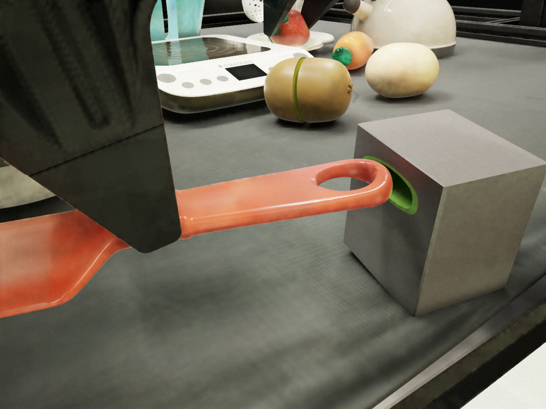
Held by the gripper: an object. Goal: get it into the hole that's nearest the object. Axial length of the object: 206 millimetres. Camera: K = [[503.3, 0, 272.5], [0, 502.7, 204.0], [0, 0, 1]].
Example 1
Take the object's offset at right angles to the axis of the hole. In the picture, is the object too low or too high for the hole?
It's too high in the picture.
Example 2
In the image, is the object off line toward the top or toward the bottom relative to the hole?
Toward the top
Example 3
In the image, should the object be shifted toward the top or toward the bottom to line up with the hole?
Toward the bottom
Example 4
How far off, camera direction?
4.8 mm too close to the camera.
